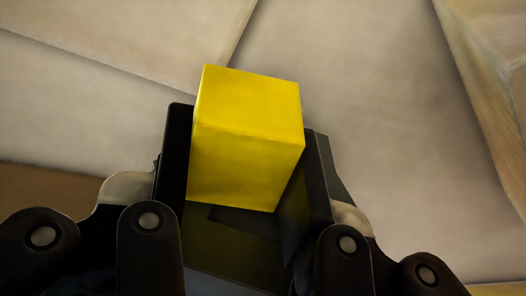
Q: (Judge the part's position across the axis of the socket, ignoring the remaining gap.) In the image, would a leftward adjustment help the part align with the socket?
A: No
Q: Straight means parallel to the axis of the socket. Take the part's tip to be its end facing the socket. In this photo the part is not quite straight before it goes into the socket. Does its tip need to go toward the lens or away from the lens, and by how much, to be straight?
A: Toward the lens, 2°
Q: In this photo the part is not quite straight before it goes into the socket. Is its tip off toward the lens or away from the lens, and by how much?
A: Away from the lens, 2°
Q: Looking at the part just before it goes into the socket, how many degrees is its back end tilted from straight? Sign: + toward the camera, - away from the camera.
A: +2°
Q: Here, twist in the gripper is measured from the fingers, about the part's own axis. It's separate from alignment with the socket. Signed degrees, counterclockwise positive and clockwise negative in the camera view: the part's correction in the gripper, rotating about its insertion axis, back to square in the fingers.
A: 3°
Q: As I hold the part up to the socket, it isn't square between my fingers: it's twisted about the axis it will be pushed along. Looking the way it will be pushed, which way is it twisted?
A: Clockwise
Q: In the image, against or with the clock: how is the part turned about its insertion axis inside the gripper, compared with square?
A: with the clock
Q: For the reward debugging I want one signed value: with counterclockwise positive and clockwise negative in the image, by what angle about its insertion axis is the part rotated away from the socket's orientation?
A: 12°
